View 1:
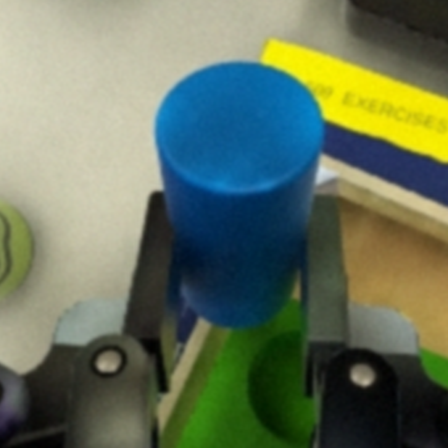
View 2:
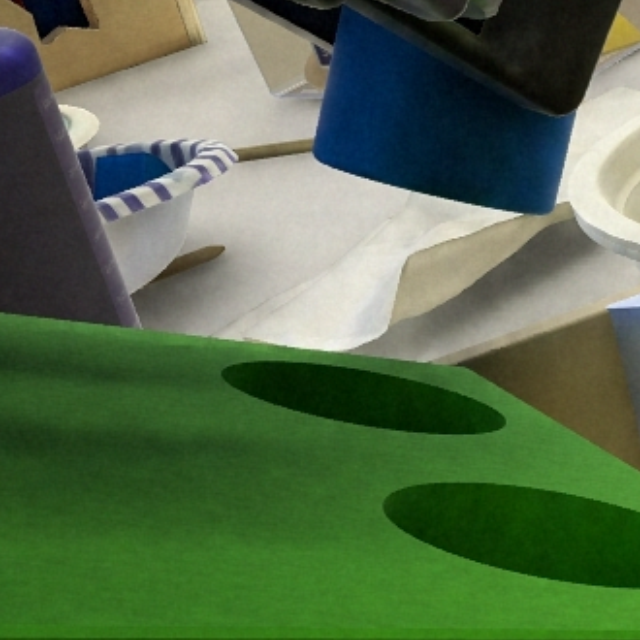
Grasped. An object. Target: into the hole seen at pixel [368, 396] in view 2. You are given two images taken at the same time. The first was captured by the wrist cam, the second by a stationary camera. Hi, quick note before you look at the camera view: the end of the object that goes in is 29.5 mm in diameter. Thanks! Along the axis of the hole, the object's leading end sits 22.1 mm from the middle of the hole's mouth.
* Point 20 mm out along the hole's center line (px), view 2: [404, 220]
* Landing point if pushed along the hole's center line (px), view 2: [398, 358]
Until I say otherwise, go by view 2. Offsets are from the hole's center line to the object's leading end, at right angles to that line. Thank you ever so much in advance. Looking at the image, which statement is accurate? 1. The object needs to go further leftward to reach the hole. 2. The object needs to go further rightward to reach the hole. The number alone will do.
1
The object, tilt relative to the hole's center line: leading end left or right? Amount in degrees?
Left, 1 degree
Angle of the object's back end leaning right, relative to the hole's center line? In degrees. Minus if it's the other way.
1
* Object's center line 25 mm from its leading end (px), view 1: [238, 223]
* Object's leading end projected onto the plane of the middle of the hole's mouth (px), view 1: [238, 309]
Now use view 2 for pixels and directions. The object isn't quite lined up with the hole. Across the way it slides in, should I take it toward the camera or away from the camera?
toward
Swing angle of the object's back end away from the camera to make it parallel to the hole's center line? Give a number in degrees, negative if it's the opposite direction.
0
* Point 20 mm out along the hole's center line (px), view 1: [311, 360]
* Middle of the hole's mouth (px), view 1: [304, 384]
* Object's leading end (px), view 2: [434, 187]
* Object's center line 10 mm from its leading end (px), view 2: [451, 109]
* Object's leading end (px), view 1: [238, 274]
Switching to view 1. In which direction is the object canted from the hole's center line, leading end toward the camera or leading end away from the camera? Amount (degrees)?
Toward, 1 degree
